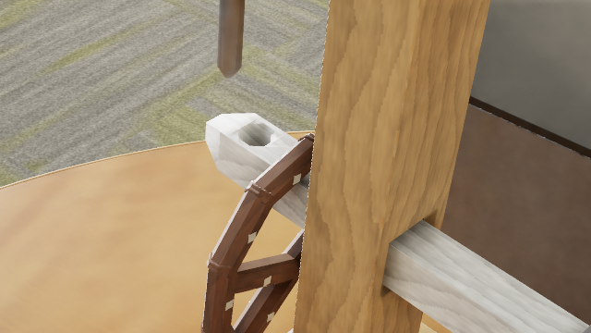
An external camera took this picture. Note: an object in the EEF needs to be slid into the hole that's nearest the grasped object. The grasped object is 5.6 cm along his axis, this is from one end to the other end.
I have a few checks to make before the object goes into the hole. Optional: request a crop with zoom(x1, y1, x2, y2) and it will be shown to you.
zoom(70, 0, 300, 230)
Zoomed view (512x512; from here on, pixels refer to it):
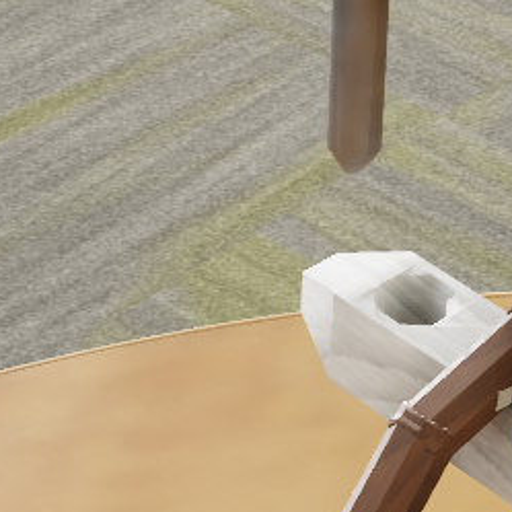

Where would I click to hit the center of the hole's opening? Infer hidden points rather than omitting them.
(416, 299)

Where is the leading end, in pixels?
(353, 168)

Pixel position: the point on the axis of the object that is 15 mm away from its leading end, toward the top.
(358, 59)

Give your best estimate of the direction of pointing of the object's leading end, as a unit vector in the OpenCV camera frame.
[-0.08, 0.73, 0.68]

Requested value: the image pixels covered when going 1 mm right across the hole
8.7

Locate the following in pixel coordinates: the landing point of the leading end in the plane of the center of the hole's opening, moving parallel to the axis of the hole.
(348, 276)

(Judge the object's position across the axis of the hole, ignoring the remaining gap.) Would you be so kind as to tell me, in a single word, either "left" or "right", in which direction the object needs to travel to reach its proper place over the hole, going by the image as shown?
right

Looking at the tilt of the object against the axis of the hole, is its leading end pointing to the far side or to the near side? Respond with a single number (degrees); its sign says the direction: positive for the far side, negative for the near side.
4

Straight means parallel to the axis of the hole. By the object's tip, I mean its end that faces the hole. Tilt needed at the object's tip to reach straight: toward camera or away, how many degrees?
Toward, 4°

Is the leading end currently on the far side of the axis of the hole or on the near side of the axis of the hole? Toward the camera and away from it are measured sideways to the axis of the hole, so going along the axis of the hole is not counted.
far side

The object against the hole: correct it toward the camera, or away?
toward the camera
